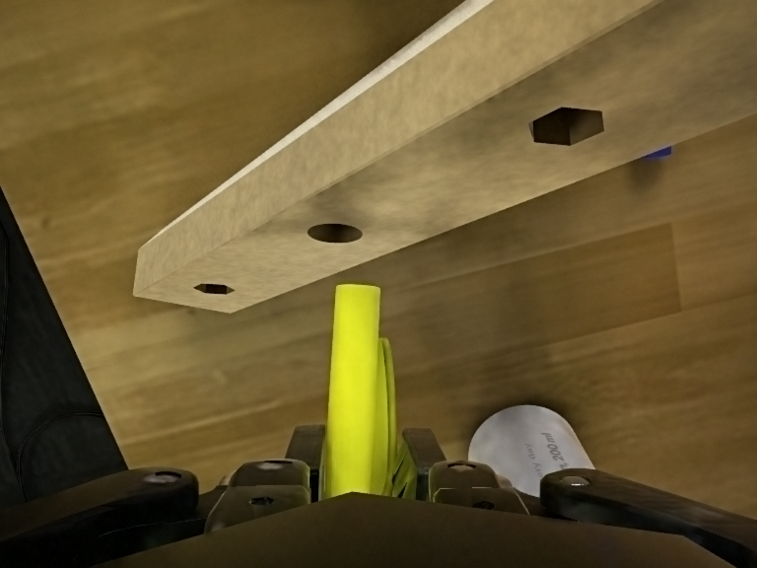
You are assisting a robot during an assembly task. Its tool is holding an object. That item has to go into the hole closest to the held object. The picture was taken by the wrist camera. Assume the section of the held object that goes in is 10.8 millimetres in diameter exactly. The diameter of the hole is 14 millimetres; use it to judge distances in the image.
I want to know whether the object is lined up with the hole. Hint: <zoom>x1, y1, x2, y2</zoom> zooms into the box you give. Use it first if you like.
<zoom>190, 160, 490, 460</zoom>
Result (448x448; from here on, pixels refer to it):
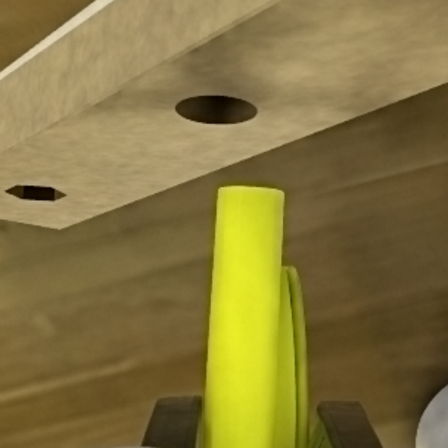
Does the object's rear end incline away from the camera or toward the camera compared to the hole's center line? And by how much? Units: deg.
away, 10.0°
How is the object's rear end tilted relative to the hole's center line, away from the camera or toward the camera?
away
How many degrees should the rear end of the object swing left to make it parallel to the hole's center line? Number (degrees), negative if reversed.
-0.6
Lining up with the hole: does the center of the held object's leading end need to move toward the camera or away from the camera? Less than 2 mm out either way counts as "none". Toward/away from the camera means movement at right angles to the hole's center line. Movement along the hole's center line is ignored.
away
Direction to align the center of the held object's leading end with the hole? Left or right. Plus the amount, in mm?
left, 6 mm
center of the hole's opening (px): (216, 110)
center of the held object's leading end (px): (251, 189)
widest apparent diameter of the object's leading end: 66 px
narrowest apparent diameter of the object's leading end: 7 px
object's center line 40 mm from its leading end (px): (240, 442)
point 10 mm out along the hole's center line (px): (214, 166)
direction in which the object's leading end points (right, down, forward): [0.04, -0.99, 0.11]
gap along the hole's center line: 15 mm
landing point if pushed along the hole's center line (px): (253, 102)
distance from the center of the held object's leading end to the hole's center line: 8 mm
